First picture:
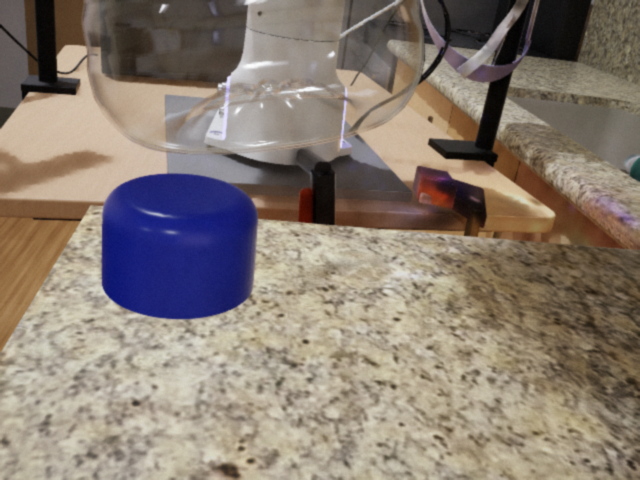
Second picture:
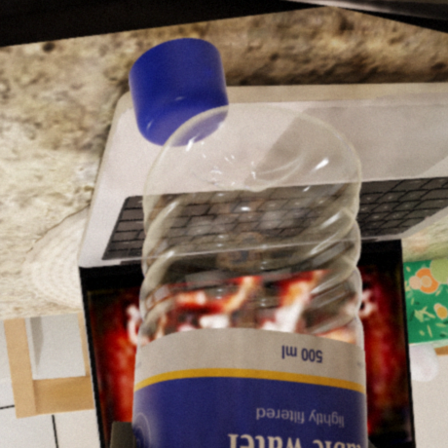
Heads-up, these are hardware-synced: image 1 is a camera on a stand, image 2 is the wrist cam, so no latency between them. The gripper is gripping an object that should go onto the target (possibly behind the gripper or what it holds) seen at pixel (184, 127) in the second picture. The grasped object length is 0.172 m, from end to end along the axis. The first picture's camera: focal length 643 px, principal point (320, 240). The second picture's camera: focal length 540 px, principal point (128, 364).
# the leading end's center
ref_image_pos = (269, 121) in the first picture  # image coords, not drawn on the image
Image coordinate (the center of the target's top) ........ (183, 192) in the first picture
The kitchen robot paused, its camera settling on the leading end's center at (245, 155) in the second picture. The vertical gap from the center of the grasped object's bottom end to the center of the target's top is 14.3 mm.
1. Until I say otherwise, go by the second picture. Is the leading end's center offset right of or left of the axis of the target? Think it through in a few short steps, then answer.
Leading end at (245, 155), target at (184, 127)
Gap along the axis ≈ 14.3 mm
Pushed straight on, it lands at (238, 114)
Its miss has a component of 55.2 px right
Scale that way ≈ 3.17 px/mm
Offset = 55.2 / 3.17 = 17.4 mm
So: Right
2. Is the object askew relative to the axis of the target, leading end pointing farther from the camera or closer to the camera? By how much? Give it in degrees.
Farther, 7°
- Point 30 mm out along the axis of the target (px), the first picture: (189, 36)
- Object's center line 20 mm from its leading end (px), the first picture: (256, 17)
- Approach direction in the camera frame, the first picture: [-0.13, 0.90, 0.41]
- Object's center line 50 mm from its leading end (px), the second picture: (243, 305)
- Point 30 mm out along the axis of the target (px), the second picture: (199, 214)
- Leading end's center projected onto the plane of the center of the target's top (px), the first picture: (262, 186)
